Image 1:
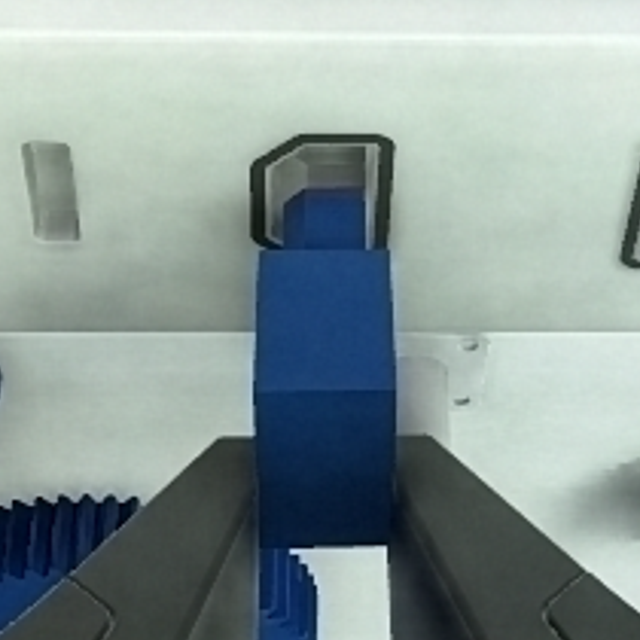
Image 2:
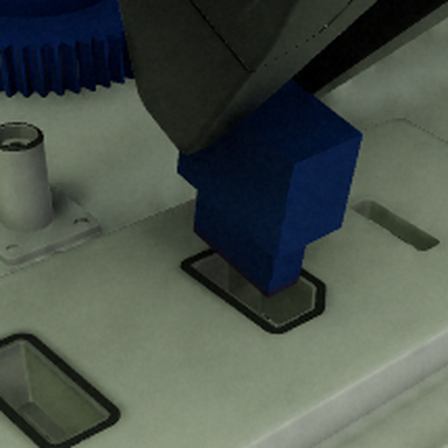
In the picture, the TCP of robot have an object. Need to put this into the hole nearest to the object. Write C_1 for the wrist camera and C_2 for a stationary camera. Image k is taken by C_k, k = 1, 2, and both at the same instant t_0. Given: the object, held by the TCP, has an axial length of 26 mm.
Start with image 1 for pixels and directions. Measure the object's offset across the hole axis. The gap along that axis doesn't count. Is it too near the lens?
No
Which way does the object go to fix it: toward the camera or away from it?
Toward the camera, 1.7 mm.
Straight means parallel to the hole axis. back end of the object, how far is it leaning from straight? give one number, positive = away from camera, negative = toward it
-9.9°
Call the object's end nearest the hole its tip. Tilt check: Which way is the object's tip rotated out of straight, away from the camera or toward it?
The tip is rotated 9.9° away from the camera.
